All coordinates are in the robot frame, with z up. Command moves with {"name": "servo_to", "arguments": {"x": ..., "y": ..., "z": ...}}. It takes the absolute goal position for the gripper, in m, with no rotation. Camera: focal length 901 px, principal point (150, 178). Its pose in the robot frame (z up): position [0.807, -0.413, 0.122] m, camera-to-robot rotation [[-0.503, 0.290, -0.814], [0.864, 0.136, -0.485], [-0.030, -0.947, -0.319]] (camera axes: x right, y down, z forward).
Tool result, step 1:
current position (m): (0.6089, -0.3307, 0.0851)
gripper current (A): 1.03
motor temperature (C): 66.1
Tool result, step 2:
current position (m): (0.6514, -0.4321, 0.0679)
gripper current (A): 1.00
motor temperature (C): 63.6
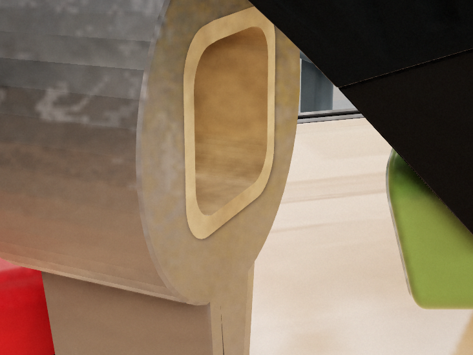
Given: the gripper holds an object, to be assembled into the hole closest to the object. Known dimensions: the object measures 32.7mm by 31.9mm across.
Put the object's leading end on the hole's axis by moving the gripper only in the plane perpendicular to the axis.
{"name": "servo_to", "arguments": {"x": 0.6464, "y": -0.4322, "z": 0.0778}}

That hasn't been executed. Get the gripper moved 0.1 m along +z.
{"name": "servo_to", "arguments": {"x": 0.6514, "y": -0.4321, "z": 0.1679}}

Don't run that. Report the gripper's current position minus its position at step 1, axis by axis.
(0.0425, -0.1014, -0.0172)
